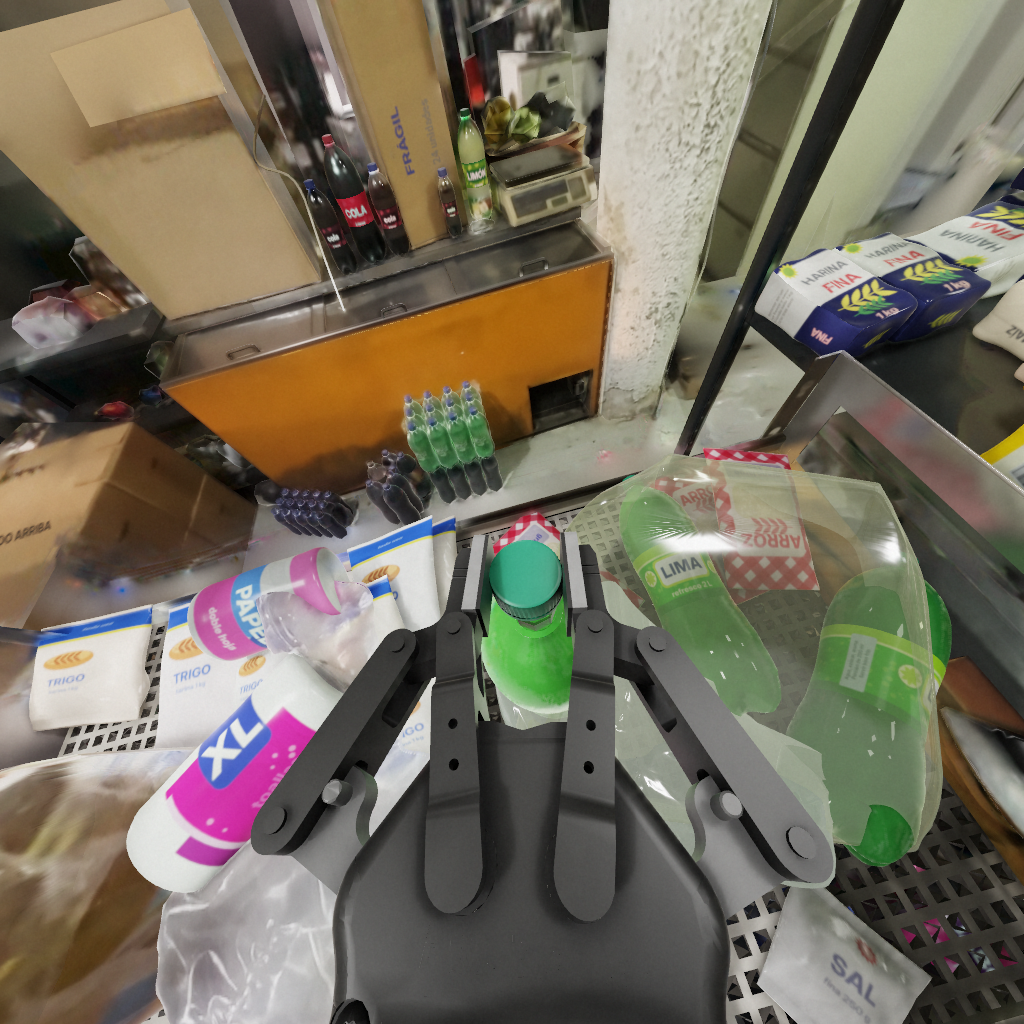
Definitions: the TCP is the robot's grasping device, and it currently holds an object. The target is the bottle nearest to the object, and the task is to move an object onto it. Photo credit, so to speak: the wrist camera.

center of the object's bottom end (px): (528, 585)
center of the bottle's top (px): (533, 602)
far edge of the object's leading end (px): (519, 555)
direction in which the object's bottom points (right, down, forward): [0.12, 0.53, 0.84]
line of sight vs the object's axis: 21°
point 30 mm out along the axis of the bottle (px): (527, 583)
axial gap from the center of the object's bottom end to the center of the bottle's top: 46 mm
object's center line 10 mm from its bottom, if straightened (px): (526, 577)
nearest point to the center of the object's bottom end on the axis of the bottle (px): (524, 571)
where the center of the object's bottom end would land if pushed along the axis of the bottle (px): (536, 613)
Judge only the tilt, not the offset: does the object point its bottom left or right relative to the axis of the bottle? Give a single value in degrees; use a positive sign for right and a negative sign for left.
-1
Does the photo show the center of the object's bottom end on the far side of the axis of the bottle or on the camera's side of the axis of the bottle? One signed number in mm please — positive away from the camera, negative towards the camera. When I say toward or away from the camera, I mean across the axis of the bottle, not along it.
-7
